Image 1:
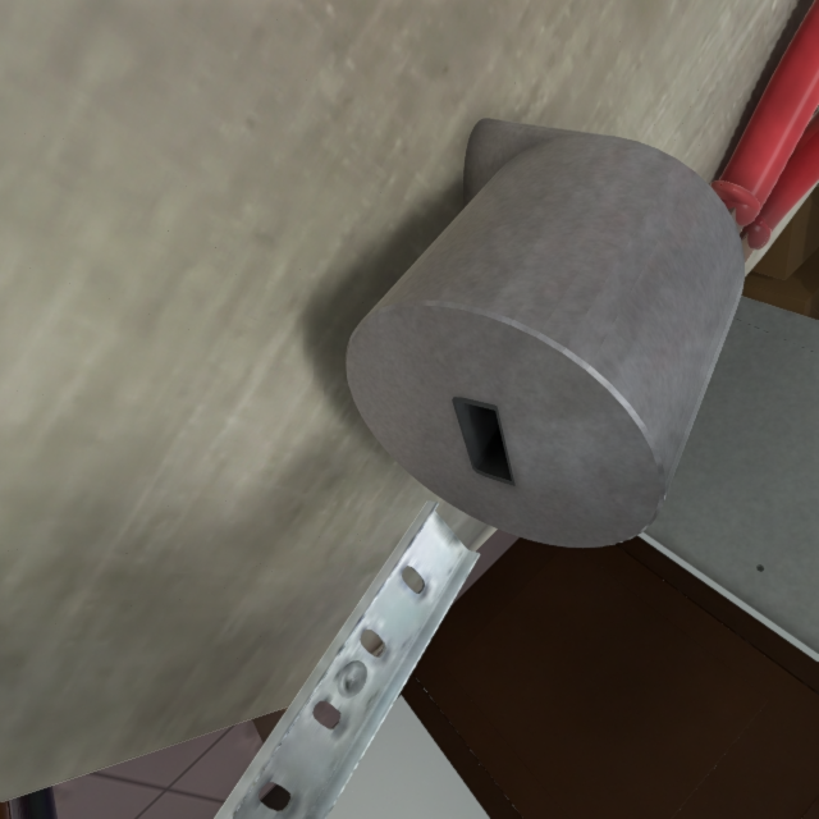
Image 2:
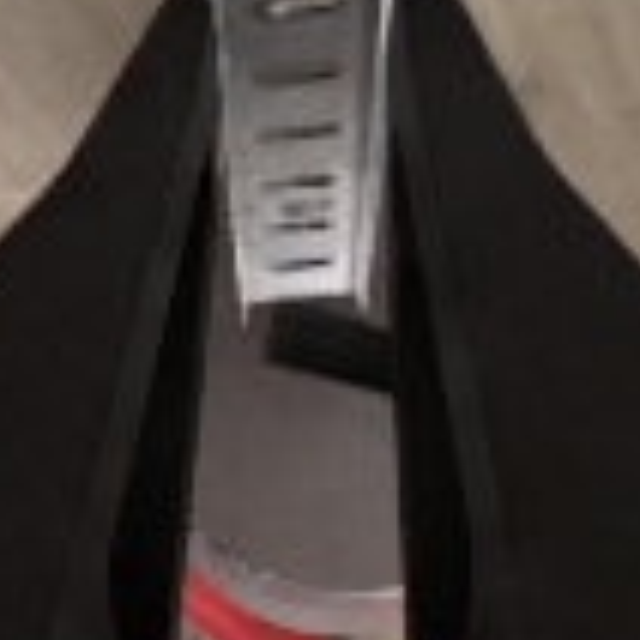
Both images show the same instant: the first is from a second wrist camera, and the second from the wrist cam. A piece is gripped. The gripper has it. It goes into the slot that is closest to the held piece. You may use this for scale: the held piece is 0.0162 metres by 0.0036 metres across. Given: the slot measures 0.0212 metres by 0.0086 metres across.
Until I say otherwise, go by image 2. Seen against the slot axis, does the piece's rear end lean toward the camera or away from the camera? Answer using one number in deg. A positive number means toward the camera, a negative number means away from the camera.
-2.1
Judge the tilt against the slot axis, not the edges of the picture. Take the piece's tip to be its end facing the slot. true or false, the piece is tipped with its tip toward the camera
true
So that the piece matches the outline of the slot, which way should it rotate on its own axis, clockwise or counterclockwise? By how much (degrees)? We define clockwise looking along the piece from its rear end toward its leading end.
clockwise, 20.9 deg
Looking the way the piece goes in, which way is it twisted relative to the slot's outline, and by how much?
Counterclockwise, 20.9°
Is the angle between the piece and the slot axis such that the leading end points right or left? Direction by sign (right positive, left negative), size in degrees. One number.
1.4
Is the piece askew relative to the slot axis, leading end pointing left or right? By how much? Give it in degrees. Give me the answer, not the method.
right, 1.4 deg
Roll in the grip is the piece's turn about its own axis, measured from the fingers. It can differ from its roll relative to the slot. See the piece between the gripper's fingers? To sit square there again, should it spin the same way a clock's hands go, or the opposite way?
It should spin the same way as a clock's hands, by 7.8°.
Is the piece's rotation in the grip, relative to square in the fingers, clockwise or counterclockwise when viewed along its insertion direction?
Counterclockwise
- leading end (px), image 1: (453, 527)
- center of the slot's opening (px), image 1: (484, 442)
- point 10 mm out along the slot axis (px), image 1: (460, 481)
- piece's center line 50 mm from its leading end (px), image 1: (287, 793)
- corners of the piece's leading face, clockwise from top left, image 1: (424, 499), (438, 502), (480, 554), (467, 551)
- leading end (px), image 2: (302, 306)
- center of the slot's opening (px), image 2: (351, 352)
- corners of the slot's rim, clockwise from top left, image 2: (286, 305), (431, 342), (417, 400), (271, 361)
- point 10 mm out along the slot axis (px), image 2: (354, 333)
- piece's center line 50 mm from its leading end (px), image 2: (302, 149)
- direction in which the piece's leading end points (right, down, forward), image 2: [0.06, 0.42, 0.91]
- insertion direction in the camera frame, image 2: [0.04, 0.38, 0.92]
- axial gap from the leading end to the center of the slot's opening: 15.9 mm
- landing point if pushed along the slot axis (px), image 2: (300, 338)
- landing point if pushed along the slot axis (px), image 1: (490, 466)
